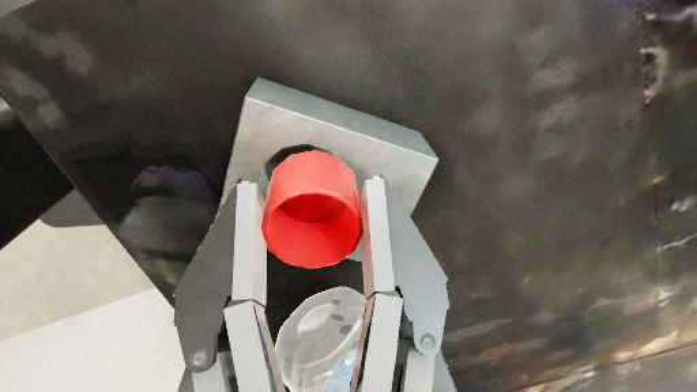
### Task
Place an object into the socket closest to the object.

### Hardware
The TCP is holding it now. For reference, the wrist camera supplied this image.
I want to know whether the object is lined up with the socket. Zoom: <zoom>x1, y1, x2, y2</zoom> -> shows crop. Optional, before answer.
<zoom>200, 80, 420, 300</zoom>
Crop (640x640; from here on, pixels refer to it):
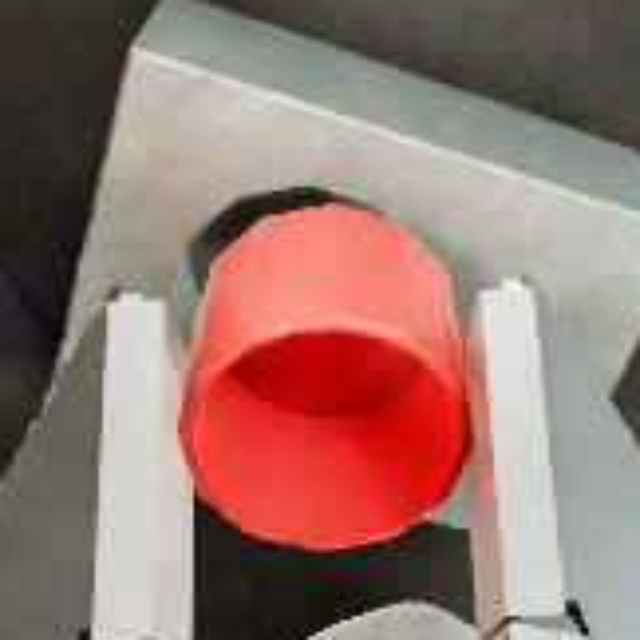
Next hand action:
Swing the object's tail end 4° toward the viewer, pivoting on its leading end. Move the object 3.7 mm to the left and 0.5 mm away from the viewer. Then slide it straight in.
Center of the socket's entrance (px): [302, 308]
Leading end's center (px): [328, 316]
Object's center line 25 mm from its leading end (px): [329, 423]
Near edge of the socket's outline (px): [307, 186]
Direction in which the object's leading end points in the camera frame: [-0.08, -0.54, 0.84]
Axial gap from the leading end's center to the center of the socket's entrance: 3.2 mm
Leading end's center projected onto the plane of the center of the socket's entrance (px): [328, 306]
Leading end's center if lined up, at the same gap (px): [302, 318]
